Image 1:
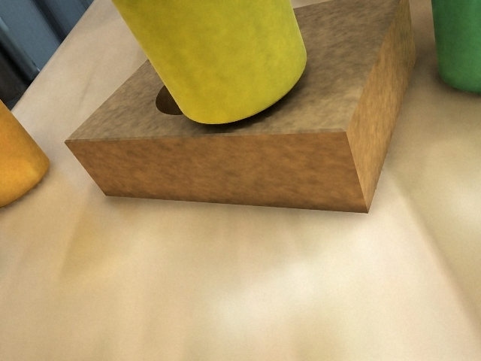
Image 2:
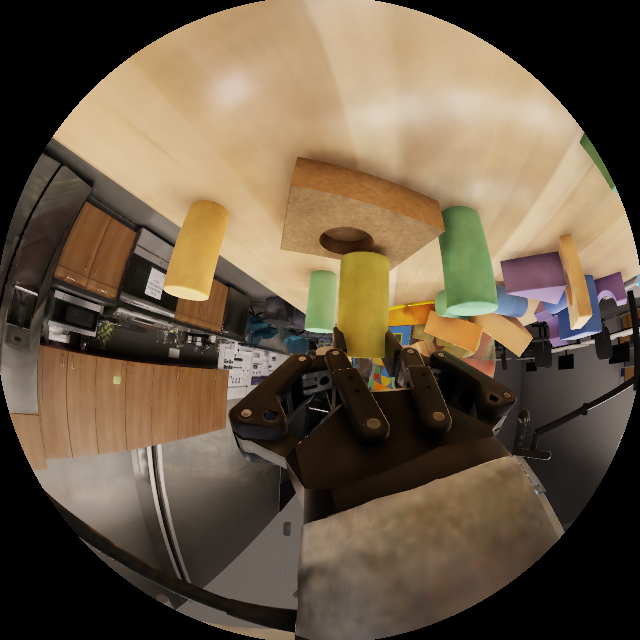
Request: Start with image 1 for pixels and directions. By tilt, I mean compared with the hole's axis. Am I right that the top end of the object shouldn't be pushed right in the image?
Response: No

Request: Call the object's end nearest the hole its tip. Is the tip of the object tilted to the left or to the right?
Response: The tip is tilted to the right.

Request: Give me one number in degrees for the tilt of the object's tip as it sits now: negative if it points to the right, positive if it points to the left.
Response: -2°

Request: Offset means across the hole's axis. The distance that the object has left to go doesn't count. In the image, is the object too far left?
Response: No

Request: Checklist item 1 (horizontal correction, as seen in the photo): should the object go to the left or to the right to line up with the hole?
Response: Left

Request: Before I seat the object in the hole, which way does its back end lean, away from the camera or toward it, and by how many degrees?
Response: Toward the camera, by 7 degrees.

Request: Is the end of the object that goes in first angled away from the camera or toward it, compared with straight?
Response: away

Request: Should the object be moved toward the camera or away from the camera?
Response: away from the camera

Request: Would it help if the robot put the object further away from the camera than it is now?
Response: Yes
